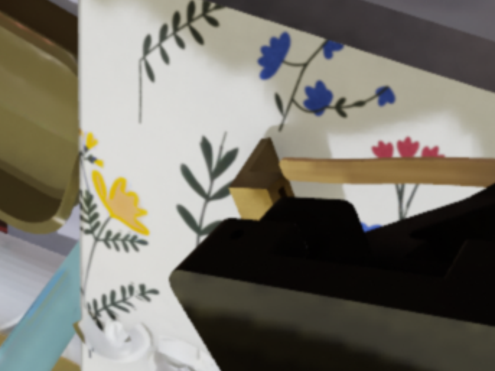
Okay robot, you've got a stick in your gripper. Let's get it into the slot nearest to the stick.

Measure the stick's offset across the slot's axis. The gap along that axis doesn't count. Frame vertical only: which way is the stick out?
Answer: Toward the top
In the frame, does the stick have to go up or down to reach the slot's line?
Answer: It has to go down in the frame.
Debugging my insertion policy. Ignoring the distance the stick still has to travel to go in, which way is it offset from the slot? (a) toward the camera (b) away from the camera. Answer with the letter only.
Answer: a
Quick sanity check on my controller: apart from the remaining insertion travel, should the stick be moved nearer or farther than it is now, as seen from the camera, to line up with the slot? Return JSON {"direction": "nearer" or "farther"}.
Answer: {"direction": "farther"}
